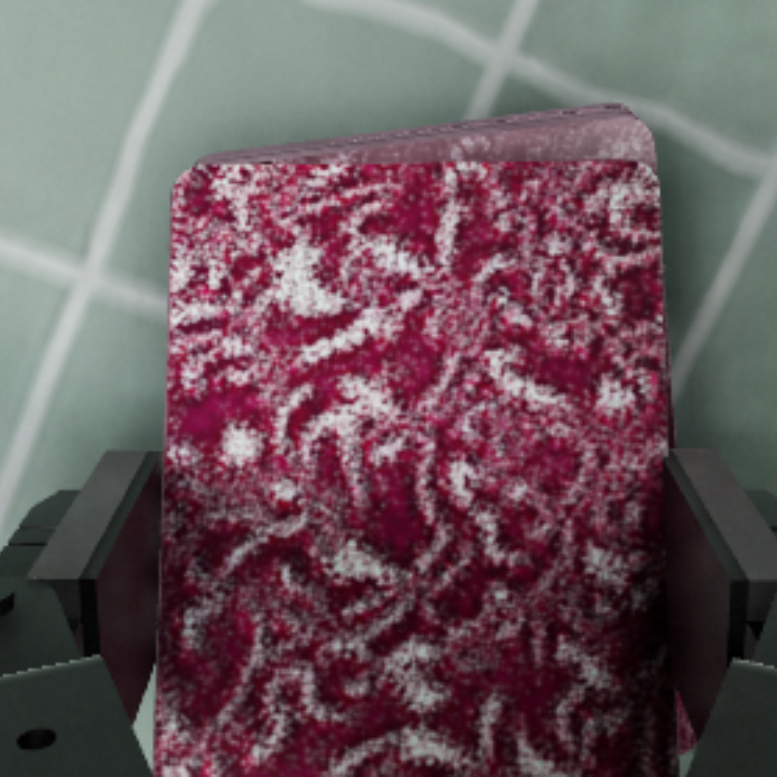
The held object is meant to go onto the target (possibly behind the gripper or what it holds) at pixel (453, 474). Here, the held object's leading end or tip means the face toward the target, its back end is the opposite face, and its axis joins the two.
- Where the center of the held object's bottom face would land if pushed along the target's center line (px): [406, 475]

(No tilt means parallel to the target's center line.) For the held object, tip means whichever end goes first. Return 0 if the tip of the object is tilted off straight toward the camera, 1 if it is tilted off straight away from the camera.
1

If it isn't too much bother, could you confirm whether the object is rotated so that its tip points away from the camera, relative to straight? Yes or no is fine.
Yes
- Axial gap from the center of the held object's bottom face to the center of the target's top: 18.6 mm
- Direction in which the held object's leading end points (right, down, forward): [0.05, 0.18, 0.98]

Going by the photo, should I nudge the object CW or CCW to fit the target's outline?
Nudge it 7° CCW.

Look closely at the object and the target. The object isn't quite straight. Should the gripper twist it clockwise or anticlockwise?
anticlockwise
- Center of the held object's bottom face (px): [410, 533]
